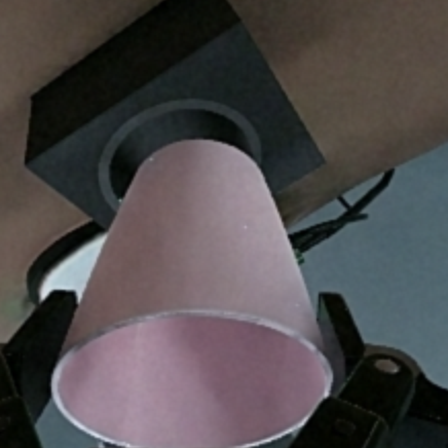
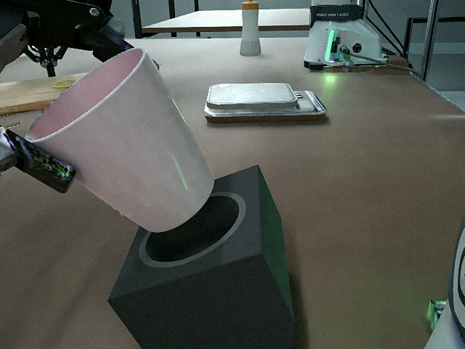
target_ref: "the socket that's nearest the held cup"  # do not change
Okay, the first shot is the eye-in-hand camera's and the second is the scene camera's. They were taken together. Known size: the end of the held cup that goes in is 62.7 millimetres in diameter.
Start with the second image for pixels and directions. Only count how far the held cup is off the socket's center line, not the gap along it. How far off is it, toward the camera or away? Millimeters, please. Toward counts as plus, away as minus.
-5.2 mm
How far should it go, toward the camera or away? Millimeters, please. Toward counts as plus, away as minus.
+5.2 mm
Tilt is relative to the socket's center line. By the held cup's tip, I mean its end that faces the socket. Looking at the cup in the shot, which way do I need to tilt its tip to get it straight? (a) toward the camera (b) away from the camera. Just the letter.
a
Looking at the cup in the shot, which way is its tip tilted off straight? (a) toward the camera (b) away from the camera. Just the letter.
b
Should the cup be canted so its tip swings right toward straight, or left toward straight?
Left
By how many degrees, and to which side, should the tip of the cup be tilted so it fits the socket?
11° to the left
